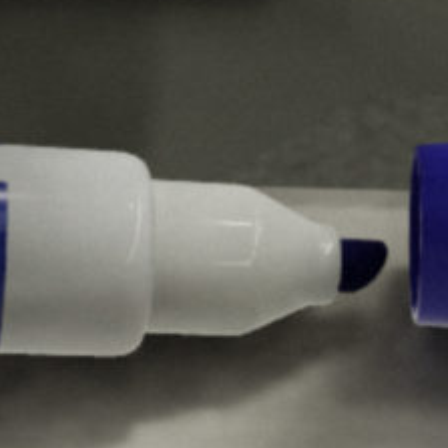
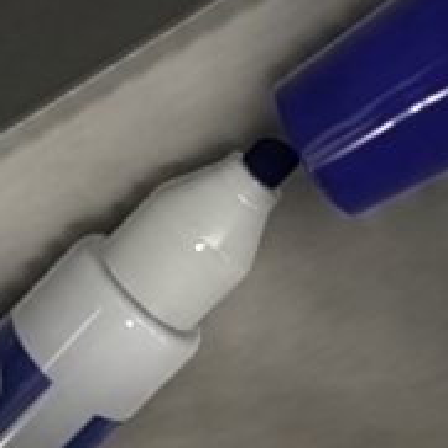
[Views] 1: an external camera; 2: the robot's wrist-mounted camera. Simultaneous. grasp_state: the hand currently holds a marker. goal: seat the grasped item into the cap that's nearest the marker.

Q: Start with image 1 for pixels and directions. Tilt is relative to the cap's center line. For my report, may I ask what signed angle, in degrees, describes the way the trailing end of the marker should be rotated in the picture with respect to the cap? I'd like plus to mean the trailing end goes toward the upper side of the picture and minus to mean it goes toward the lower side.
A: -3°

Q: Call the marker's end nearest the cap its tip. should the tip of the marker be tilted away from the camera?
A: no

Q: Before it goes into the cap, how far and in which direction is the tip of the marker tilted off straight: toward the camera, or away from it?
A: 15° away from the camera

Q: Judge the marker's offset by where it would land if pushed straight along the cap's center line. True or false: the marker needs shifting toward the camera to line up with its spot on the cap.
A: True

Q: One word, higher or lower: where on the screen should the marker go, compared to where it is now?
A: higher
